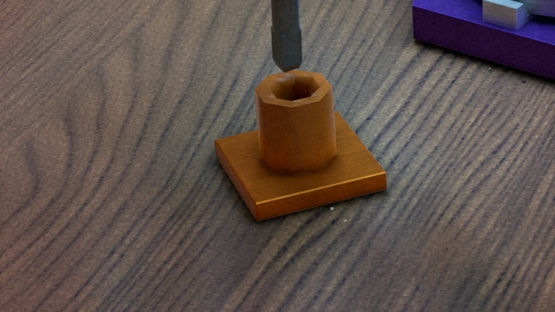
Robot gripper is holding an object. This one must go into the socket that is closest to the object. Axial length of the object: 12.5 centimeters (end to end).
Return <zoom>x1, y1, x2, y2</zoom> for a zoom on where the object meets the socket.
<zoom>220, 0, 380, 160</zoom>
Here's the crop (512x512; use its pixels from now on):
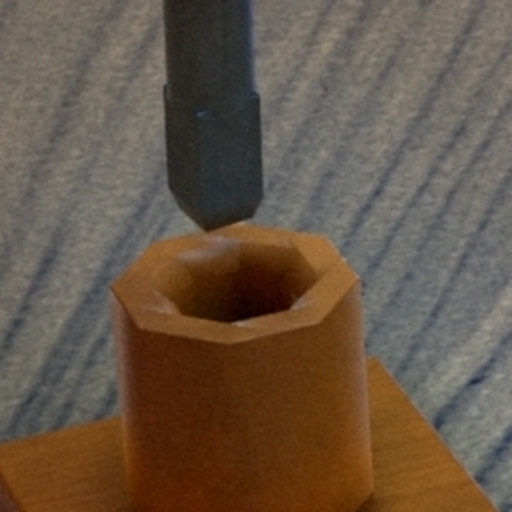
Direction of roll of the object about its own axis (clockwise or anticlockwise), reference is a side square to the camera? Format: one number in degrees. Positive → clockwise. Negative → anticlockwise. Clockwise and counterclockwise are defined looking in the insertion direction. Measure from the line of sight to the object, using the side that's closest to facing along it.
-28
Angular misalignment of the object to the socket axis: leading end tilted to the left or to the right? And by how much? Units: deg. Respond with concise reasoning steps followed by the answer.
Leading end at (217, 214)
20 mm back along its center line: (210, 56)
If it were straight, that would be at (204, 52)
The difference has a component of 5.5 px to the right
At about 9.24 px/mm, that's 5.5 / 9.24 = 0.6 mm
Its upper end leans asin(0.6 / 20) = 2° that way, so its leading end points to the left
So: Left, 2°
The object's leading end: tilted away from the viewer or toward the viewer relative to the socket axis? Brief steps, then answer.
Leading end at (217, 214)
20 mm back along its center line: (210, 56)
If it were straight, that would be at (204, 52)
The difference has a component of 4.9 px toward the viewer
At about 4.11 px/mm, that's 4.9 / 4.11 = 1.2 mm
Its upper end leans asin(1.2 / 20) = 3° that way, so its leading end points away from the viewer
So: Away
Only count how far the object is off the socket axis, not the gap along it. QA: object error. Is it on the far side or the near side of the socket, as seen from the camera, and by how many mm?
Near side, 3.1 mm
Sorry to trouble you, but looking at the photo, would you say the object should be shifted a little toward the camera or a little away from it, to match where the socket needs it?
away
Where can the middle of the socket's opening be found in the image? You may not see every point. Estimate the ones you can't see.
(234, 281)
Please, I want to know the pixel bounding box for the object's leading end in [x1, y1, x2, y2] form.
[173, 192, 260, 237]
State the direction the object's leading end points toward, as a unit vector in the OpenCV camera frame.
[0.04, 0.83, 0.56]
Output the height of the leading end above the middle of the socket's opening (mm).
10.2 mm
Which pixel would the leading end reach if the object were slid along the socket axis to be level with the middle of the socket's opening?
(223, 295)
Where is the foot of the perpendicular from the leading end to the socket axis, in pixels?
(228, 200)
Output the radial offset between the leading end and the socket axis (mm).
3.4 mm
